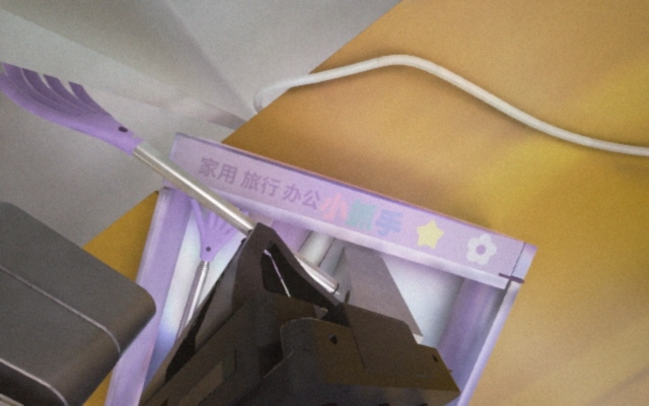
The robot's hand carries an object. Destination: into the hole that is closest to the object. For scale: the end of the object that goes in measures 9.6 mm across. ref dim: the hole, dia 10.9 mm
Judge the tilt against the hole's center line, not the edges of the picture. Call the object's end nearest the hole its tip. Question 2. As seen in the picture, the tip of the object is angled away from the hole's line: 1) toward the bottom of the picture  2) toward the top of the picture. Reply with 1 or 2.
1
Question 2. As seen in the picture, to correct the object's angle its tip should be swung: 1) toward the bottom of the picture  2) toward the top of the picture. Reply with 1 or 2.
2
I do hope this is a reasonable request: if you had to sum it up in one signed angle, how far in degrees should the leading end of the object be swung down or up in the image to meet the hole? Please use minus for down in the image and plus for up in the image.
+15°
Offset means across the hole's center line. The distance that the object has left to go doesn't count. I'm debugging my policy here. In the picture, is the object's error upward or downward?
Upward
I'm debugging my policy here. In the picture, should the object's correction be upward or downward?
Downward
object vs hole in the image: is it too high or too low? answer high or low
high
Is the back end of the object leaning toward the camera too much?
Yes
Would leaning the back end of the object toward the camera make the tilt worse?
Yes
